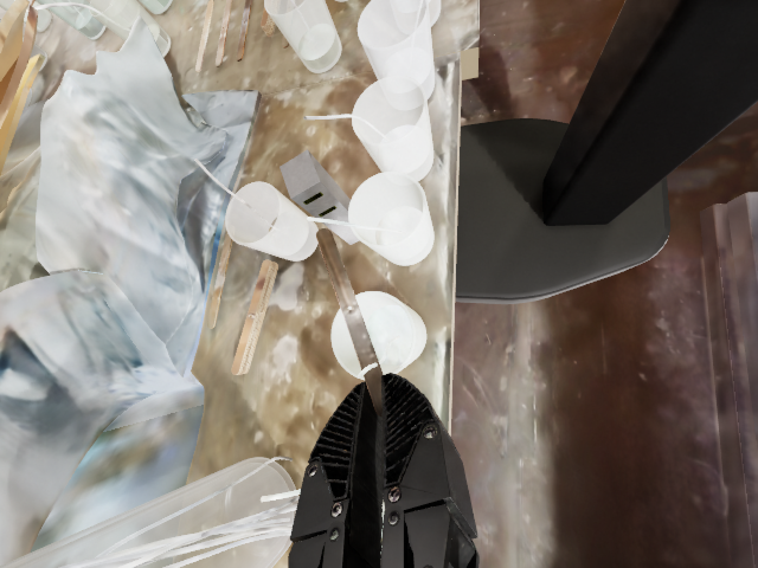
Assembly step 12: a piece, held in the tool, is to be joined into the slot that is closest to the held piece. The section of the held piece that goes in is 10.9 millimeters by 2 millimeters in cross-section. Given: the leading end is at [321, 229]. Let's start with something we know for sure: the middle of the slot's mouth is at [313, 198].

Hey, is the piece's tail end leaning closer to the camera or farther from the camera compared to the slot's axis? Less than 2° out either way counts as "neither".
neither

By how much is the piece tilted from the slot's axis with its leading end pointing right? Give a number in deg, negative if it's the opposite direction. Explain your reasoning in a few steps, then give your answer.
Leading end at [321, 229]
50 mm back along its center line: [345, 295]
If it were straight, that would be at [346, 295]
The difference has a component of 1.4 px left
At about 1.61 px/mm, that's 1.4 / 1.61 = 0.9 mm
Its tail end leans asin(0.9 / 50) = 1° that way, so its leading end points right
Answer: 1

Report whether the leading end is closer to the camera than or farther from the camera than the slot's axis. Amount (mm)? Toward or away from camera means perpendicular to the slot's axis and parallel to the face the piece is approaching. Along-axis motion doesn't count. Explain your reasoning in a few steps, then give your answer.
Leading end at [321, 229], slot at [313, 198]
Gap along the axis ≈ 23.2 mm
Pushed straight in, it lands at [311, 201]
Its miss has a component of 2.0 px farther from the camera
Scale that way ≈ 0.89 px/mm
Offset = 2.0 / 0.89 = 2.2 mm
Answer: Farther, 2.2 mm

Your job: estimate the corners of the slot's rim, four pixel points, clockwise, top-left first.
[303, 201], [319, 192], [322, 195], [306, 204]

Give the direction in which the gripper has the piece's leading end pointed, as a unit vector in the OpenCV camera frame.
[-0.35, -0.89, 0.29]
